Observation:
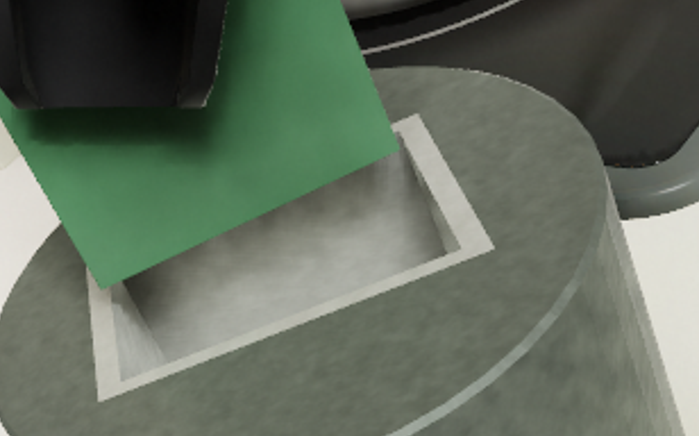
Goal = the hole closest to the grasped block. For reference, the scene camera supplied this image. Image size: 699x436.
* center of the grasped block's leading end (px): [224, 171]
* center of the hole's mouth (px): [264, 251]
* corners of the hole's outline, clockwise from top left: [105, 253], [398, 130], [462, 249], [120, 382]
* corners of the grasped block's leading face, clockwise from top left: [76, 190], [337, 62], [401, 150], [101, 291]
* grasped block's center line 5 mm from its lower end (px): [209, 141]
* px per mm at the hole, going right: 8.5

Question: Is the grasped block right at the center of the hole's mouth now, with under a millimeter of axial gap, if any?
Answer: no
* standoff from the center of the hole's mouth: 4.3 mm
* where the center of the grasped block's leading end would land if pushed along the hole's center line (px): [236, 197]

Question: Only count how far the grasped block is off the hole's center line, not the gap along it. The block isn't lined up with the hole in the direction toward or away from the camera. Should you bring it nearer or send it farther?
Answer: Nearer

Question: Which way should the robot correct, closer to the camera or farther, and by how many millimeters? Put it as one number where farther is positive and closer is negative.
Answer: -13.9 mm

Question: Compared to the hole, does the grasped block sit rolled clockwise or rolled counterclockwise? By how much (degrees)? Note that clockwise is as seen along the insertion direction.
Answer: 4 degrees counterclockwise

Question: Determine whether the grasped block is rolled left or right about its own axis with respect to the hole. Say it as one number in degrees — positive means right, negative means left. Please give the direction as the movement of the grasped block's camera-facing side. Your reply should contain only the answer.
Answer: 4
